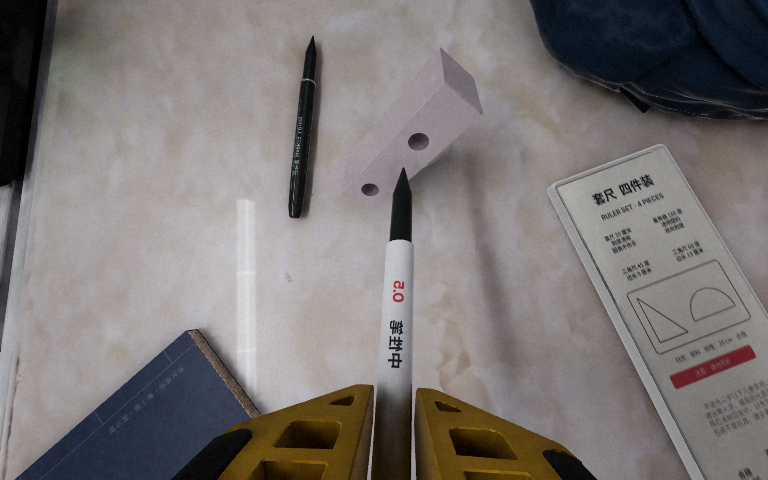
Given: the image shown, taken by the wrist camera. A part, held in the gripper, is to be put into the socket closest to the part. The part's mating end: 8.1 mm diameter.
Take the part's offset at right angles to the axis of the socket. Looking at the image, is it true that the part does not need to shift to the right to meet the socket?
No

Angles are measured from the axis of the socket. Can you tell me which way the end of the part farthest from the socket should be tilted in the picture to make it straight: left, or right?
Right

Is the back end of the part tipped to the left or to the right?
left

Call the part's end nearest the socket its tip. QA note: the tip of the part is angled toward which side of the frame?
Right

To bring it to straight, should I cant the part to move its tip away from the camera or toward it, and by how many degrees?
Tip away from the camera, 4°

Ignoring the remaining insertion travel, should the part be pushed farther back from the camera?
No.
